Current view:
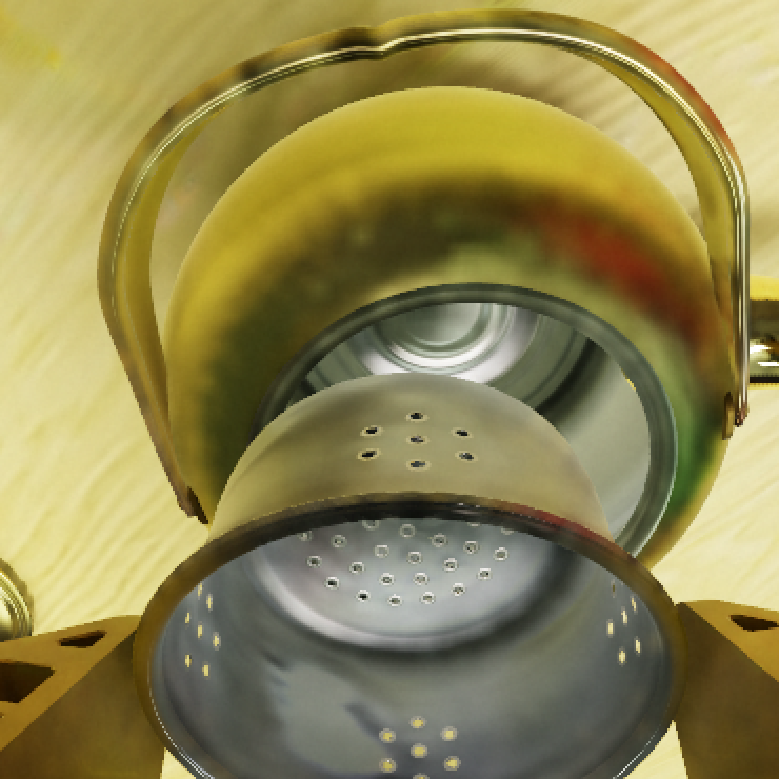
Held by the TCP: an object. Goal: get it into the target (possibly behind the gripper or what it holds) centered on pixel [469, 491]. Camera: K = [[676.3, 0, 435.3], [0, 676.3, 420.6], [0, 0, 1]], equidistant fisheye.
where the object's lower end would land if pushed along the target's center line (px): [408, 511]
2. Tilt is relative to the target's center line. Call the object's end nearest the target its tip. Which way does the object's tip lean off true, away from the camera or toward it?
Away
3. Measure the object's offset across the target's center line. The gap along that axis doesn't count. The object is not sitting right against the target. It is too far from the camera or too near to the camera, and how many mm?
Too far from the camera, by 3 mm.
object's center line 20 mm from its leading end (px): [411, 607]
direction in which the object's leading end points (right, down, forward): [-0.05, -0.48, 0.88]
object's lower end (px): [409, 529]
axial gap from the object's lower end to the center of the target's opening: 5 mm
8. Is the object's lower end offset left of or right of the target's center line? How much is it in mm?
11 mm left
